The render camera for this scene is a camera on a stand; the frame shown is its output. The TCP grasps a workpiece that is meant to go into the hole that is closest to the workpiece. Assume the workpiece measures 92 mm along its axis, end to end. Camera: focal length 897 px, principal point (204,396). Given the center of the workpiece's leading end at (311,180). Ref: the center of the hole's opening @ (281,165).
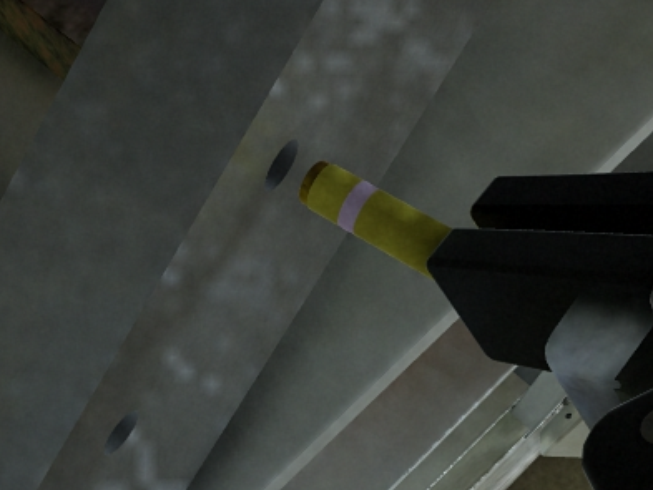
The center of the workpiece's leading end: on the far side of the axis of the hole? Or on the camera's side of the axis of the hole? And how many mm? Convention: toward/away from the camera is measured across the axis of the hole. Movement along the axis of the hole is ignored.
0.0 mm

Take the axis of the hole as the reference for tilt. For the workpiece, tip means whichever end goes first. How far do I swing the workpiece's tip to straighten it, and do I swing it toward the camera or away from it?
6°, toward the camera

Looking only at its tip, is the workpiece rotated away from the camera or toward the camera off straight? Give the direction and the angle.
Away from the camera, 6°

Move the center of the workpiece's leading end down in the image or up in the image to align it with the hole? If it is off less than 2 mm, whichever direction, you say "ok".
ok
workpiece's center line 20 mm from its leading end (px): (414,238)
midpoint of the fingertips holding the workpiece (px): (493,272)
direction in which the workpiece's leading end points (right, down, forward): [-0.76, -0.54, 0.36]
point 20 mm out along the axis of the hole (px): (383,226)
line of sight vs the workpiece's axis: 67°
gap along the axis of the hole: 5.7 mm
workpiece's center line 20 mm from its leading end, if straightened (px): (415,243)
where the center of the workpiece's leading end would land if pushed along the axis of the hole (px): (282,163)
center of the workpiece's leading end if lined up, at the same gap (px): (309,182)
